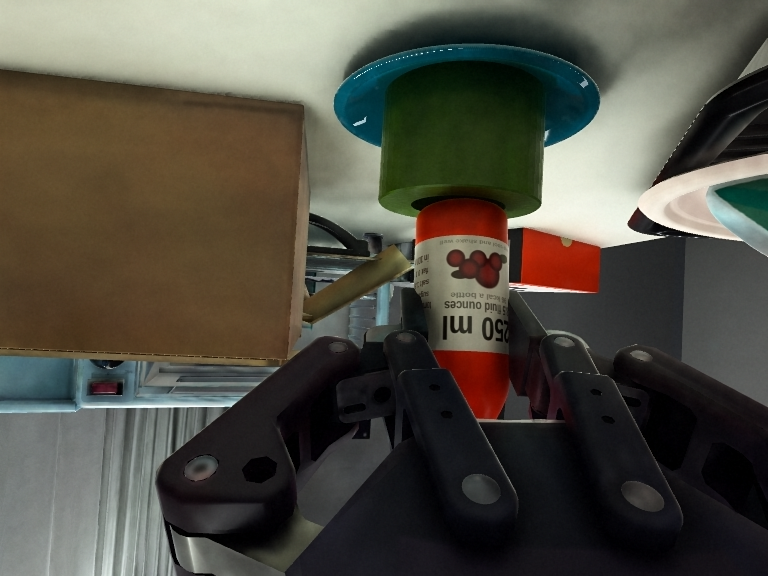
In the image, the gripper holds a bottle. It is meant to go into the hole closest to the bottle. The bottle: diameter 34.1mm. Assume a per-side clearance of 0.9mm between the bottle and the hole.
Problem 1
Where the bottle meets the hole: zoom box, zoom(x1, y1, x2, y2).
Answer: zoom(400, 130, 710, 440)
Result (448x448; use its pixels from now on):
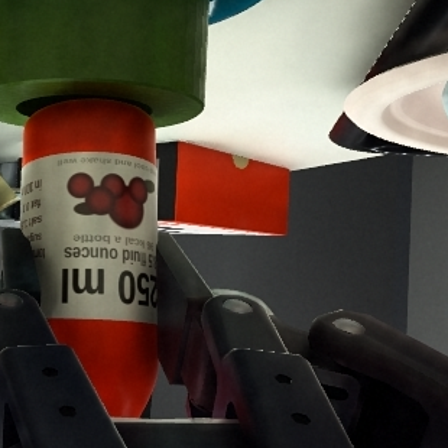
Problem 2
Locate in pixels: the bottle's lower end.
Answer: [88, 119]
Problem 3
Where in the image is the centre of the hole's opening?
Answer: [83, 110]
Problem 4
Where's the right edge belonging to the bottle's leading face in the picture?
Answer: [151, 118]
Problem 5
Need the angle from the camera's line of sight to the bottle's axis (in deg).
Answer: 69°
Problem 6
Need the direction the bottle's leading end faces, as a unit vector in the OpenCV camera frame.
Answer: [0.04, -0.98, 0.20]
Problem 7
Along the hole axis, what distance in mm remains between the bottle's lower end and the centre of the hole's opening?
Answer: 3 mm
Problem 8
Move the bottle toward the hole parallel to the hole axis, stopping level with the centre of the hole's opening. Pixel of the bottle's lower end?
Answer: [89, 108]
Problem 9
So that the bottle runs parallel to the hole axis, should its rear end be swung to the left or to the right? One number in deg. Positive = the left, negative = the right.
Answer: 2
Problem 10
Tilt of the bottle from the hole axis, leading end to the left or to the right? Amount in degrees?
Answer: left, 2°
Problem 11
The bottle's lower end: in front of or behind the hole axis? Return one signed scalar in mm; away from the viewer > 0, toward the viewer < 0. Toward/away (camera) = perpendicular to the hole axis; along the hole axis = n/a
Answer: -3
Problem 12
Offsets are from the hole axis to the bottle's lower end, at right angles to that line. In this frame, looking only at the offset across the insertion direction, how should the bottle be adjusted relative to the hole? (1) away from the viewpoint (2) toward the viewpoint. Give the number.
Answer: 1
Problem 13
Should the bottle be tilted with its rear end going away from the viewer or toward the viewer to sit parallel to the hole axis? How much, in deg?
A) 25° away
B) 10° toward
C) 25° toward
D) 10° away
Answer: D
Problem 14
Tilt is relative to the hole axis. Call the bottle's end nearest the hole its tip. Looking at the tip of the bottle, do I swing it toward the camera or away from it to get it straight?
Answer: Toward
